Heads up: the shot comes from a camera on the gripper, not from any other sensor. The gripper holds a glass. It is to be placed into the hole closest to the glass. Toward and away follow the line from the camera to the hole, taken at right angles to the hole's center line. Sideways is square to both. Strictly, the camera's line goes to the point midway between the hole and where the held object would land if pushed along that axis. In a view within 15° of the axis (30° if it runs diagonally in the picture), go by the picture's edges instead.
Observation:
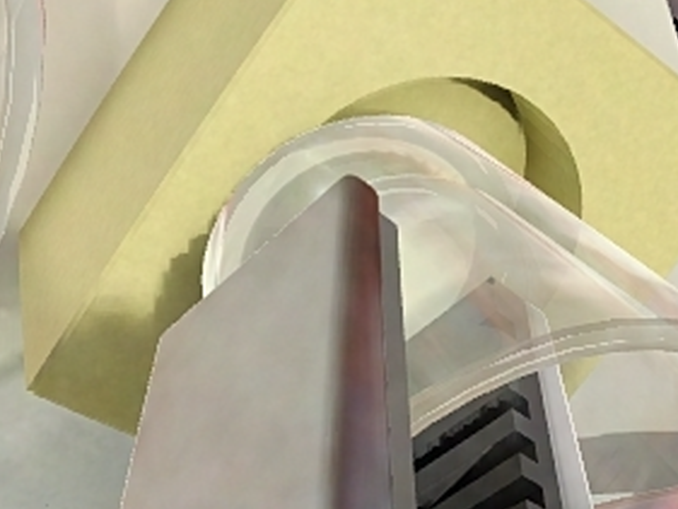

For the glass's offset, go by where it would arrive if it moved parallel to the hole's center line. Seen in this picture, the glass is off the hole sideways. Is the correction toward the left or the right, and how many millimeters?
Toward the right, 7.6 mm

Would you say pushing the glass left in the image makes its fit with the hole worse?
Yes

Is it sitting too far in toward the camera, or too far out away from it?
Too far in toward the camera

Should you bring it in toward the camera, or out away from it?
Out away from it
